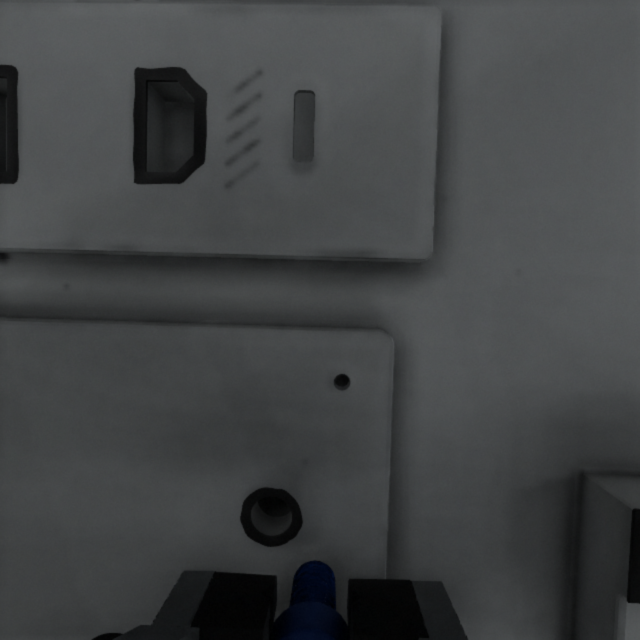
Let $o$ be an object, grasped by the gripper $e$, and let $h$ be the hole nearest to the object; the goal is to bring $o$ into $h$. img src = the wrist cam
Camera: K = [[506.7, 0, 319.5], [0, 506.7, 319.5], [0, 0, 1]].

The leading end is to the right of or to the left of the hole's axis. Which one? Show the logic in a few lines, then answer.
Leading end at [314, 580], hole at [271, 517]
Gap along the axis ≈ 7.6 mm
Pushed straight in, it lands at [316, 560]
Its miss has a component of 51.6 px to the right
Scale that way ≈ 4.78 px/mm
Offset = 51.6 / 4.78 = 10.8 mm
Final answer: right
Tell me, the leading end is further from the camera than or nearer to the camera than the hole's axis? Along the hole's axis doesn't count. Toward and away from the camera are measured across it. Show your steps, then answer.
Leading end at [314, 580], hole at [271, 517]
Gap along the axis ≈ 7.6 mm
Pushed straight in, it lands at [316, 560]
Its miss has a component of 34.0 px further from the camera
Scale that way ≈ 4.67 px/mm
Offset = 34.0 / 4.67 = 7.3 mm
Final answer: further
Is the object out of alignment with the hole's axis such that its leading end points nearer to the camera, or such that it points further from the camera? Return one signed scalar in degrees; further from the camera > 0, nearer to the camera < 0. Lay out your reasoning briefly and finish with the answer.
Leading end at [314, 580]
10 mm back along its center line: [312, 607]
If it were straight, that would be at [312, 612]
The difference has a component of 4.8 px nearer to the camera
At about 5.55 px/mm, that's 4.8 / 5.55 = 0.9 mm
Its tail end leans asin(0.9 / 10) = 5° that way, so its leading end points further from the camera
Final answer: 5
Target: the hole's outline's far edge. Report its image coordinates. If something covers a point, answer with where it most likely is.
[267, 537]
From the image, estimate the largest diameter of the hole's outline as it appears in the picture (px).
42
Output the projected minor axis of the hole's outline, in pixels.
41
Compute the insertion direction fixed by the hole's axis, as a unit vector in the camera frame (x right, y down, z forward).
[0.03, -0.05, 1.00]
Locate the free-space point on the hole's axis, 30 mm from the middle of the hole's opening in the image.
[245, 604]
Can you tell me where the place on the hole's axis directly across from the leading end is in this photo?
[266, 534]
